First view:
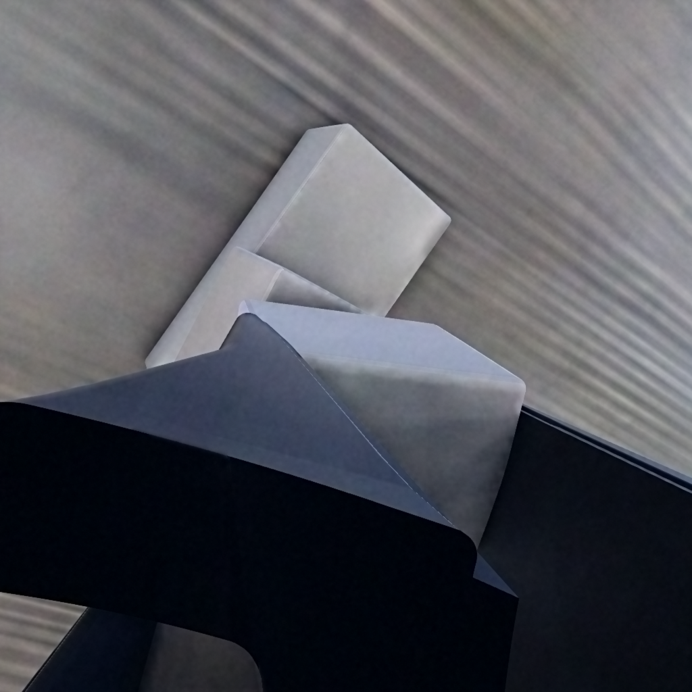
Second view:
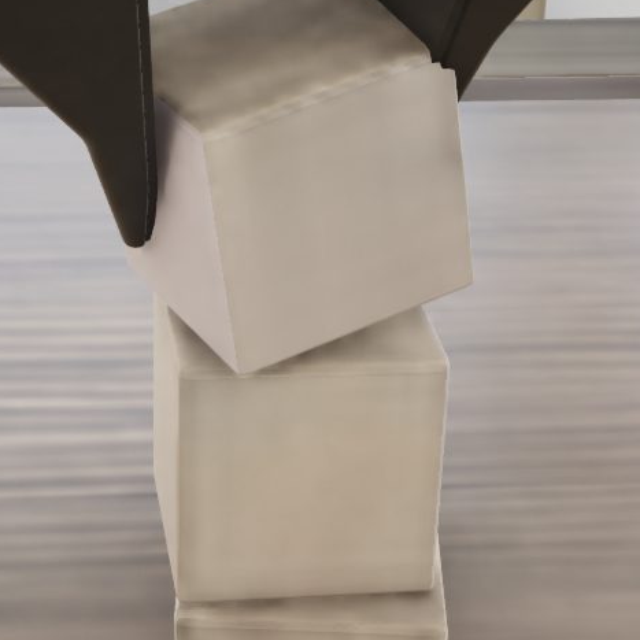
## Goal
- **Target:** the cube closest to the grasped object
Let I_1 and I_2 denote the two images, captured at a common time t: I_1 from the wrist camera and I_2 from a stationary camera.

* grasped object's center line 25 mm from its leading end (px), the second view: x=269, y=70

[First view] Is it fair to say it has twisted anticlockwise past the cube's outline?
Yes

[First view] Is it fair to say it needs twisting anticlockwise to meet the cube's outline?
No

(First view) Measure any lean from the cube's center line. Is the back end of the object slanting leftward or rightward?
It slants leftward.

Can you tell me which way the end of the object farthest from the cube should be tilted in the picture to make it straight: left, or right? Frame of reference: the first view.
Right
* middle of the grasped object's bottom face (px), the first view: x=325, y=409

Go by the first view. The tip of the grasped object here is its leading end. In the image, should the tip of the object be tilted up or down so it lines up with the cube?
up

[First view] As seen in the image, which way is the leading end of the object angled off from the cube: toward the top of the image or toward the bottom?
bottom
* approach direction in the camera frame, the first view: [-0.38, -0.25, 0.89]
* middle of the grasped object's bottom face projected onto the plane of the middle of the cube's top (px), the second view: x=296, y=305
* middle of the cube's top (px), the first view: x=318, y=398
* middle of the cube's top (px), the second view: x=296, y=303
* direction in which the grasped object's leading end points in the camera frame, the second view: [0.14, 0.84, 0.52]
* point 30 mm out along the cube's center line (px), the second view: x=306, y=49
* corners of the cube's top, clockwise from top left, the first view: x=282, y=266, x=438, y=350, x=350, y=512, x=184, y=451
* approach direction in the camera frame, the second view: [-0.01, 0.89, 0.46]
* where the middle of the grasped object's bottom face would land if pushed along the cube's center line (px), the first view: x=316, y=401
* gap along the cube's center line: 3.9 mm
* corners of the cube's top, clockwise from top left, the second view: x=152, y=250, x=403, y=242, x=453, y=361, x=177, y=371
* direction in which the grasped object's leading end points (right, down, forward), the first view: [-0.21, -0.24, 0.95]
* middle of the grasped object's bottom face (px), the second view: x=297, y=274

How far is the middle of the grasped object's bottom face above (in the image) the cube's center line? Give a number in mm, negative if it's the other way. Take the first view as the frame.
-0.4
